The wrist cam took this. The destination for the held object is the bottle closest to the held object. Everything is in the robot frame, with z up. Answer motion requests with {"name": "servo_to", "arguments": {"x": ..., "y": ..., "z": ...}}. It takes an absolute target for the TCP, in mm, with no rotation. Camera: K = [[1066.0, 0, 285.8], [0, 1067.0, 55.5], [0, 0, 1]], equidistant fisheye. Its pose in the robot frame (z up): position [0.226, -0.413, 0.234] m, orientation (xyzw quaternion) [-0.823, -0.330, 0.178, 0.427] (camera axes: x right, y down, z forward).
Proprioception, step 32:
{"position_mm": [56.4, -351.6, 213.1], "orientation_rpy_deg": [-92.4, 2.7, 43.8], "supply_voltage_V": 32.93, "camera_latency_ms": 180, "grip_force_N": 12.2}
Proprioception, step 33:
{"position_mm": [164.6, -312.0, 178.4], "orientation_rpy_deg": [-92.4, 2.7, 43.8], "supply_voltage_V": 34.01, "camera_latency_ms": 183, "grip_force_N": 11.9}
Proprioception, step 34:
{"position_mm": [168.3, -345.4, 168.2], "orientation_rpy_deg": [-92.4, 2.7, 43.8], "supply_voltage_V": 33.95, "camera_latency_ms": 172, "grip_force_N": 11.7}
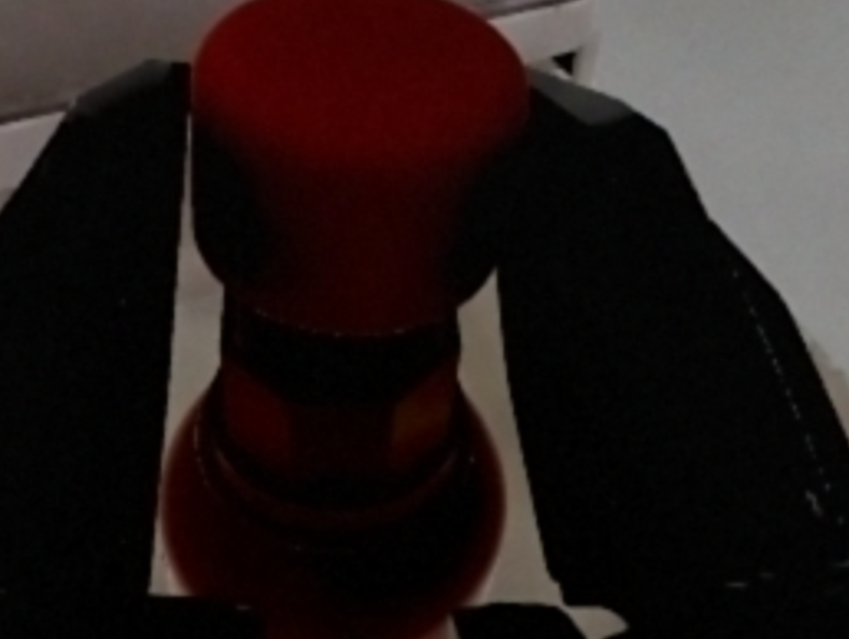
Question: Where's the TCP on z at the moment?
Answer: 168.2 mm

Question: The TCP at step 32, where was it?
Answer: [56.4, -351.6, 213.1]
